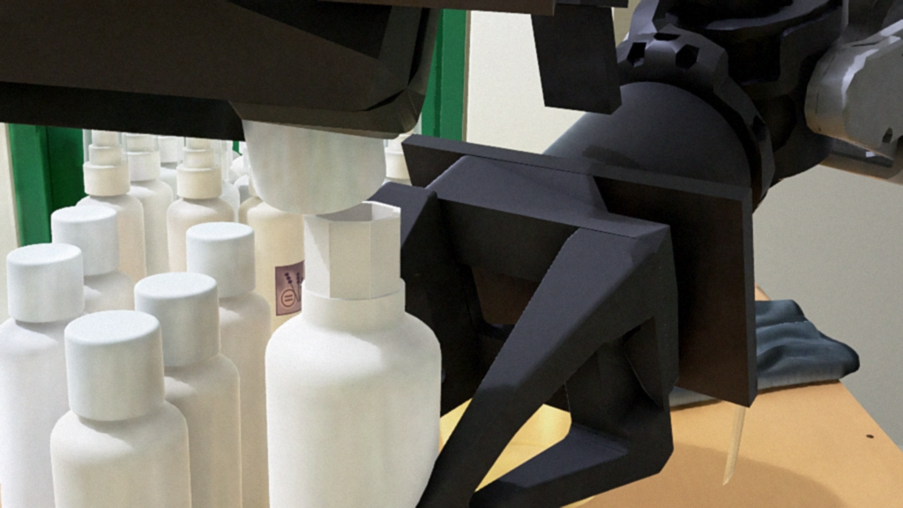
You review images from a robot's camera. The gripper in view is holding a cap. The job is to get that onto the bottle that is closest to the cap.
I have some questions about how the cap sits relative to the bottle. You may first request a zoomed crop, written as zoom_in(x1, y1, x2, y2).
zoom_in(180, 40, 510, 370)
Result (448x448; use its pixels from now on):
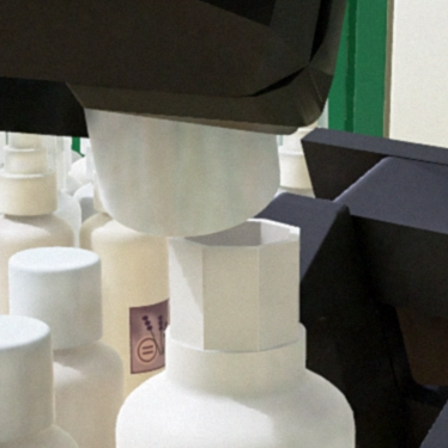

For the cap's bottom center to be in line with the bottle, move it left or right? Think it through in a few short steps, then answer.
Bottom at [191, 185], bottle at [236, 232]
Gap along the axis ≈ 8.2 mm
Pushed straight on, it lands at [191, 242]
Its miss has a component of 44.6 px left
Scale that way ≈ 6.99 px/mm
Offset = 44.6 / 6.99 = 6.4 mm
So: Right

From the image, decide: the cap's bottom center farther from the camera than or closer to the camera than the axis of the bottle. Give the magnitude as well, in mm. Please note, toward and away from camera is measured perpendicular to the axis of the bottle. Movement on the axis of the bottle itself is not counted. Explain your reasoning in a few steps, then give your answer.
Bottom at [191, 185], bottle at [236, 232]
Gap along the axis ≈ 8.2 mm
Pushed straight on, it lands at [191, 242]
Its miss has a component of 10.5 px closer to the camera
Scale that way ≈ 1.64 px/mm
Offset = 10.5 / 1.64 = 6.4 mm
So: Closer, 6.4 mm

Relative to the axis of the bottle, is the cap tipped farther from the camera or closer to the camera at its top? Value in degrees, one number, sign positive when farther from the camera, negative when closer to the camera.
-22

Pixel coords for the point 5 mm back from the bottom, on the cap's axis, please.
[186, 155]

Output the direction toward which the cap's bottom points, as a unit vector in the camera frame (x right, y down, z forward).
[0.04, 0.78, 0.62]

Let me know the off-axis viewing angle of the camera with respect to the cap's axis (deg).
57 deg

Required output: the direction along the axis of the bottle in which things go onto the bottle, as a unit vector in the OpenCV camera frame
[-0.03, 0.96, 0.27]

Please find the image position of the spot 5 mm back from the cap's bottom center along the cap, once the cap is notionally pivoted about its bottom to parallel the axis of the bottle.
[191, 150]

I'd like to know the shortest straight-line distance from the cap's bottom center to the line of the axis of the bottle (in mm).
9.0 mm
